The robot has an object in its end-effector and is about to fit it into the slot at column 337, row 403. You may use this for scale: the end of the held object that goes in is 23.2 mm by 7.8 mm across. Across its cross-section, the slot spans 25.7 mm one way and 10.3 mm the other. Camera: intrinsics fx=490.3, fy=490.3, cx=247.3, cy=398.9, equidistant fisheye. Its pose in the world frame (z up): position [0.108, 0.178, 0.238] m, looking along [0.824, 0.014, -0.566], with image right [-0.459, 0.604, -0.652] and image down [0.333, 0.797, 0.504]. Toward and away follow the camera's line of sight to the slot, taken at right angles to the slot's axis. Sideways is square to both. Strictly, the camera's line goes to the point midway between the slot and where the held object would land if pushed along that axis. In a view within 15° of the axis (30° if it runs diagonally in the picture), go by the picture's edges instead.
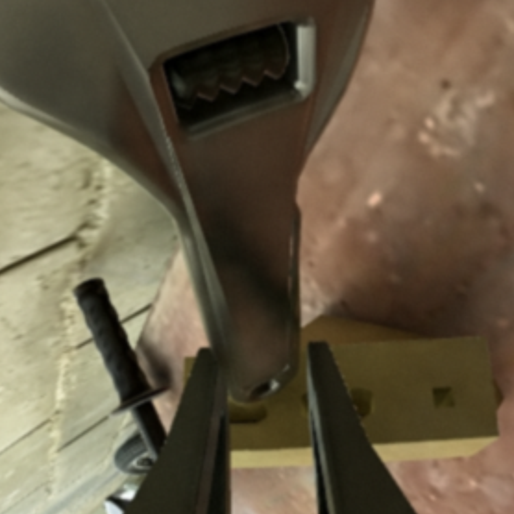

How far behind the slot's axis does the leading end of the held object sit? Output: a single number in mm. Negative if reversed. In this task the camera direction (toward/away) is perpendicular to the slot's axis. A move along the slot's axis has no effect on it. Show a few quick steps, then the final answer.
Leading end at [265, 390], slot at [337, 403]
Gap along the axis ≈ 12.3 mm
Pushed straight in, it lands at [271, 400]
Its miss has a component of 29.2 px away from the viewer
Scale that way ≈ 2.75 px/mm
Offset = 29.2 / 2.75 = 10.6 mm
Answer: 10.6

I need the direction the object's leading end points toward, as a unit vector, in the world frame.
[0.85, 0.29, -0.45]

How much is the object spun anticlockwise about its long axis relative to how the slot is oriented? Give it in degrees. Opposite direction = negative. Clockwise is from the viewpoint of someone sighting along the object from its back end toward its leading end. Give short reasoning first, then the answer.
Across its leading end, its midline runs from [252, 396] to [277, 384]
Matched to the slot, that would run from [251, 391] to [279, 390]
So it's rolled about 25° anticlockwise
Answer: 25

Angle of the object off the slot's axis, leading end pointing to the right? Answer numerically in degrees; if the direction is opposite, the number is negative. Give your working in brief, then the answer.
Leading end at [265, 390]
50 mm back along its center line: [255, 326]
If it were straight, that would be at [226, 332]
The difference has a component of 29.3 px to the right
At about 4.25 px/mm, that's 29.3 / 4.25 = 6.9 mm
Its back end leans asin(6.9 / 50) = 8° that way, so its leading end points to the left
Answer: -8

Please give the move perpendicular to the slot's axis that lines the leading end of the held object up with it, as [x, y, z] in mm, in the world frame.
[-14.5, 14.5, -10.9]

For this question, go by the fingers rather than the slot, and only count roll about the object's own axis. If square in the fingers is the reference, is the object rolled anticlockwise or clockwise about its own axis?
Anticlockwise
